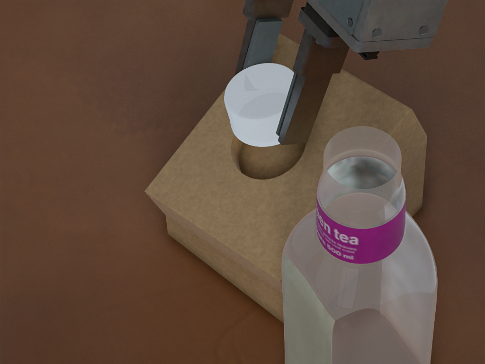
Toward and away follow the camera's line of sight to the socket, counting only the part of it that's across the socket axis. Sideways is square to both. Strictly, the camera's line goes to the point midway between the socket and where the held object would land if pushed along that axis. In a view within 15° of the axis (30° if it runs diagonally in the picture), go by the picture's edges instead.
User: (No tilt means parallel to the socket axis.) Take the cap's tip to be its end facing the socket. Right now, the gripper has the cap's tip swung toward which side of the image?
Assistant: Left
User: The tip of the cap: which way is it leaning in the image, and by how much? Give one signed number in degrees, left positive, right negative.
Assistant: 13°
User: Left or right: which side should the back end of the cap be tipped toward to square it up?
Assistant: Left
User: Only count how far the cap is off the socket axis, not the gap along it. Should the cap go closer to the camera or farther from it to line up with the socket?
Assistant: Closer
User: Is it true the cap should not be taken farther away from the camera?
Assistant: Yes
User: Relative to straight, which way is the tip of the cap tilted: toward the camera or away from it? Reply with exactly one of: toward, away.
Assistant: toward
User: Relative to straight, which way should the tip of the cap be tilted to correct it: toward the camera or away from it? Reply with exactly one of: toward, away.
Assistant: away
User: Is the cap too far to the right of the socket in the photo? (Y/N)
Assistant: Y
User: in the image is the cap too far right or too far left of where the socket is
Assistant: too far right
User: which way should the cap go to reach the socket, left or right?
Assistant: left
